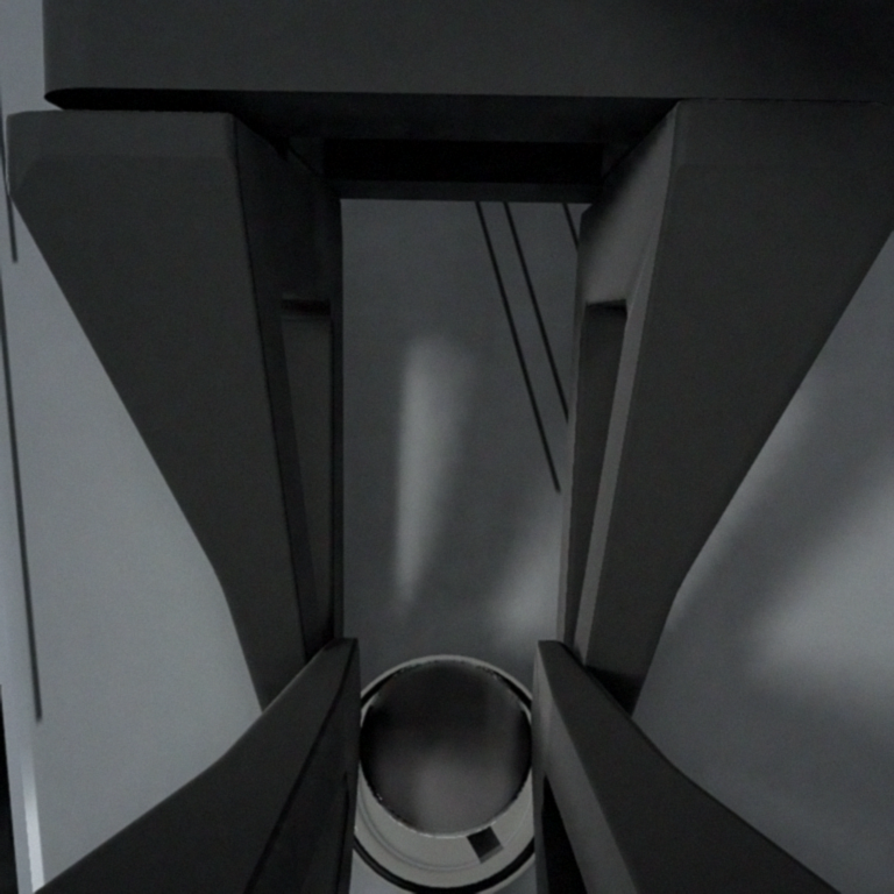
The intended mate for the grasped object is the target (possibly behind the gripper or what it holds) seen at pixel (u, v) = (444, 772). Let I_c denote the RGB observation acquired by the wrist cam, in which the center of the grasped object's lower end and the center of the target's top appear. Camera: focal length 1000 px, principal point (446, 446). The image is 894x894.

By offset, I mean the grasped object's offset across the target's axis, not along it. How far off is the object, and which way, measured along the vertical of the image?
2.8 mm toward the top
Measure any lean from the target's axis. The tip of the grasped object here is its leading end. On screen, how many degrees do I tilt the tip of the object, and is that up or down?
5°, up
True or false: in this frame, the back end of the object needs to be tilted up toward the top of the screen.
False
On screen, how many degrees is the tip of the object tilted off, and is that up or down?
5°, down
